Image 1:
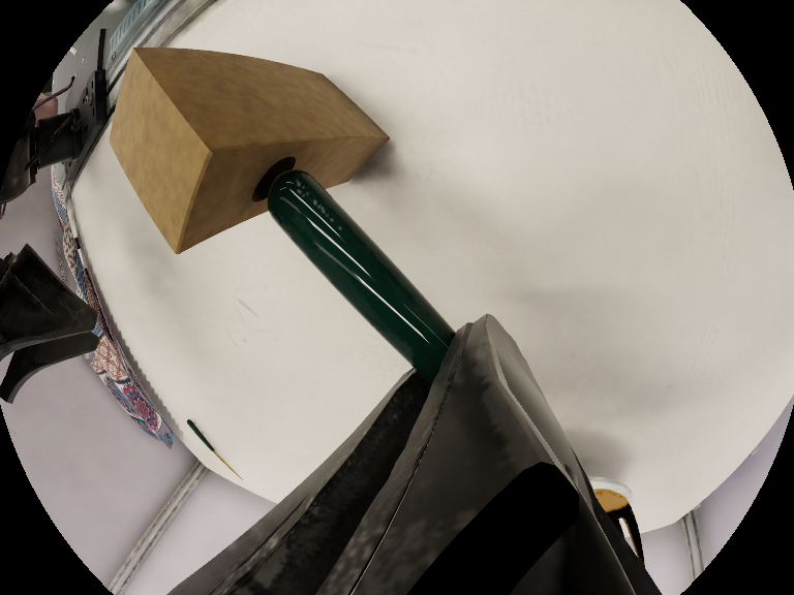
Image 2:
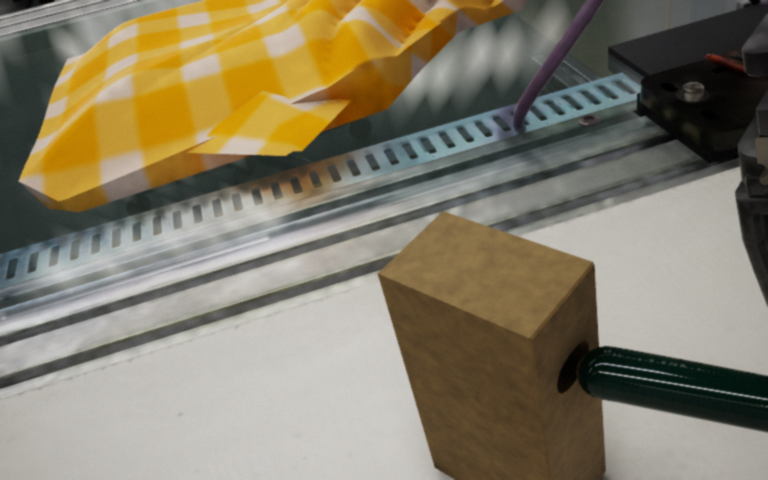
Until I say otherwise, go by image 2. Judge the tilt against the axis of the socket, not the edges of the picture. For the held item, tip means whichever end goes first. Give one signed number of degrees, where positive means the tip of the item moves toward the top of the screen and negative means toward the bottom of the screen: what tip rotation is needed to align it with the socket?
12
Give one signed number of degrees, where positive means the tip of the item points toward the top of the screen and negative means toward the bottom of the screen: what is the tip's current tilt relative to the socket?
-12
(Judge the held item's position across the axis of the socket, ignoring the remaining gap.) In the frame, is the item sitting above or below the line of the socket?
Above
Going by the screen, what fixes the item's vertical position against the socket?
Bring it lower
